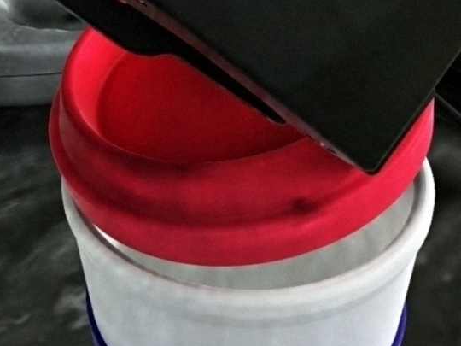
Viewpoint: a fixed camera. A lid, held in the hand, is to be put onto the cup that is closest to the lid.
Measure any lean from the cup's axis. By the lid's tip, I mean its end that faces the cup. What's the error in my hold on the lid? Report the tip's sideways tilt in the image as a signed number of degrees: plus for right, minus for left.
9°

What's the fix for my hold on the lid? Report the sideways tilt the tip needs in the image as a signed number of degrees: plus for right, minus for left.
-9°

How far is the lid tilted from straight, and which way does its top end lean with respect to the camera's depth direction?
6 degrees, top end toward the camera

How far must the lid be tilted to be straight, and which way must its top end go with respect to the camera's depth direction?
6 degrees, top end away from the camera

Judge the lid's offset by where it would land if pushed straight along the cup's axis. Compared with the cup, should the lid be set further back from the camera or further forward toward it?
Further forward

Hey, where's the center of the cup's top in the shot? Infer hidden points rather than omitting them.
(238, 163)

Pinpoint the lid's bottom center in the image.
(234, 121)

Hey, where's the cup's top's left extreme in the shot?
(62, 160)

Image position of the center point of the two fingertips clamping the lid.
(263, 68)

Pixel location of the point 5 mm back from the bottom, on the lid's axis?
(231, 106)

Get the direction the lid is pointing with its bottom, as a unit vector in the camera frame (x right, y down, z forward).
[0.30, 0.75, 0.59]

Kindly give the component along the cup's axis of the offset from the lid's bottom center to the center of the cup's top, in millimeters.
8.7 mm

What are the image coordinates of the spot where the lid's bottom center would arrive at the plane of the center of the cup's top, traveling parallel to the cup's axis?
(235, 148)

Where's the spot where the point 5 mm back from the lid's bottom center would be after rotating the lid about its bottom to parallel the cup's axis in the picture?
(234, 105)
